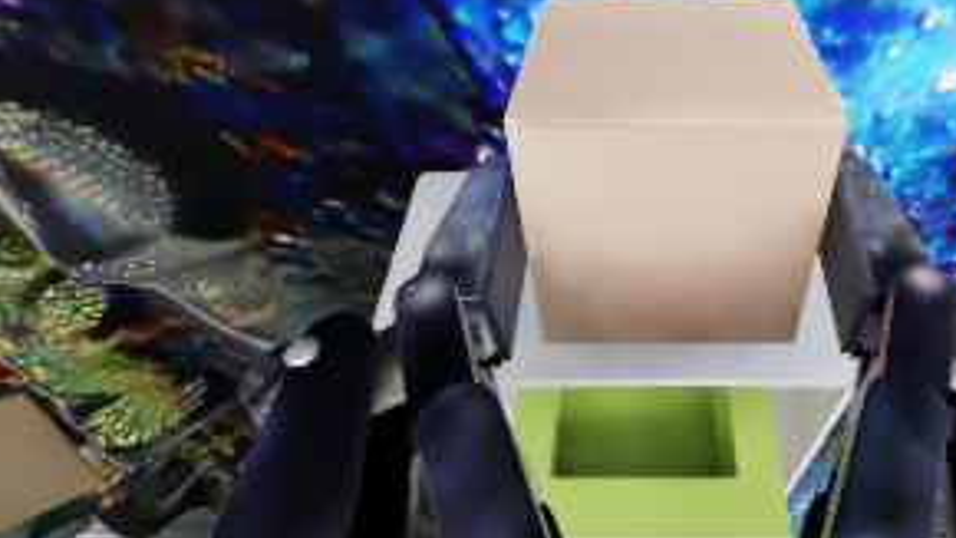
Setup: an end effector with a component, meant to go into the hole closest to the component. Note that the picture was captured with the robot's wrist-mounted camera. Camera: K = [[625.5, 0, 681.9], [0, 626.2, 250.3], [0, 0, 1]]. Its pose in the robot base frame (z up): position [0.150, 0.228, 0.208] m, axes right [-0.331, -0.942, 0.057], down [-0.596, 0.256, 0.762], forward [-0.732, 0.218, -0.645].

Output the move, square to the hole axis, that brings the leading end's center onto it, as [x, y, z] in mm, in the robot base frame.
[-0.1, -0.2, 0.5]

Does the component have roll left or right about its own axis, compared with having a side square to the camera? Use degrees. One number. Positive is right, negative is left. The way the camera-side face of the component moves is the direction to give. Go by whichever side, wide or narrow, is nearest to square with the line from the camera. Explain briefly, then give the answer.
Across its leading end, its midline runs from x=556, y=257 to x=776, y=257
Square to the camera, that would run from x=557, y=254 to x=777, y=260
So it's rolled about 2° right
Answer: 2

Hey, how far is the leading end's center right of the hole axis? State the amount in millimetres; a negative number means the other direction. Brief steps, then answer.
Leading end at x=667, y=257, hole at x=644, y=390
Gap along the axis ≈ 72.6 mm
Pushed straight in, it lands at x=643, y=388
Its miss has a component of 0.9 px left
Scale that way ≈ 2.84 px/mm
Offset = 0.9 / 2.84 = 0.3 mm
Answer: -0.3

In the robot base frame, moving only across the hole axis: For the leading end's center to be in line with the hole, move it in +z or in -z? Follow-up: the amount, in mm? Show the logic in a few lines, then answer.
Move right ≈ 0.3 mm, along [-0.45, -0.88, 0.18]
Move away from the camera ≈ -0.4 mm, along [-0.08, -0.16, -0.98]
z: 0.3 × 0.18 + -0.4 × -0.98 = 0.4 mm
Answer: +z, 0.4 mm

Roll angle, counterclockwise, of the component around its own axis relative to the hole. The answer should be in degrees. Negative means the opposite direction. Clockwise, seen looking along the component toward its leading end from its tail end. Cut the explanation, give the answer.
-1

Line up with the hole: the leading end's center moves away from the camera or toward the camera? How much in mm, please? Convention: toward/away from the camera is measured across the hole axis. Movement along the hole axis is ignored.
Toward, 0.4 mm

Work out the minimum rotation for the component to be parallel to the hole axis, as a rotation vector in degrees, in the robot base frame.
[-3, -7, -5]

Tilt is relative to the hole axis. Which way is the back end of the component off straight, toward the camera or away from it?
Away from the camera, by 6°.

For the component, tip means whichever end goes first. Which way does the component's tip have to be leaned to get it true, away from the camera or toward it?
Away

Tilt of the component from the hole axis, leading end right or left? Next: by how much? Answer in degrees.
Right, 6 degrees

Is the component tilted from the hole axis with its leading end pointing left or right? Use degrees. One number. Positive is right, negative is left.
6

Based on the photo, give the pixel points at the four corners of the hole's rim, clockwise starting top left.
x=563, y=314, x=721, y=319, x=738, y=477, x=548, y=477

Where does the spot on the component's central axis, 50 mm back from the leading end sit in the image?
x=672, y=84

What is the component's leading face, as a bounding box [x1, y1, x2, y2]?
[542, 189, 795, 345]

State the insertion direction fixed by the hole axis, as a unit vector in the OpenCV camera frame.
[-0.13, 0.65, 0.75]

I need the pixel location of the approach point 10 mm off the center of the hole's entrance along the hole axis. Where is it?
x=647, y=376

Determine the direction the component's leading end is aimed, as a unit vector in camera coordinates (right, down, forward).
[-0.04, 0.74, 0.67]

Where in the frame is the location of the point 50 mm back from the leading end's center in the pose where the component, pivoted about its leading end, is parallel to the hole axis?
x=696, y=101

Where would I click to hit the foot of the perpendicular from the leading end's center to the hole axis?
x=668, y=258
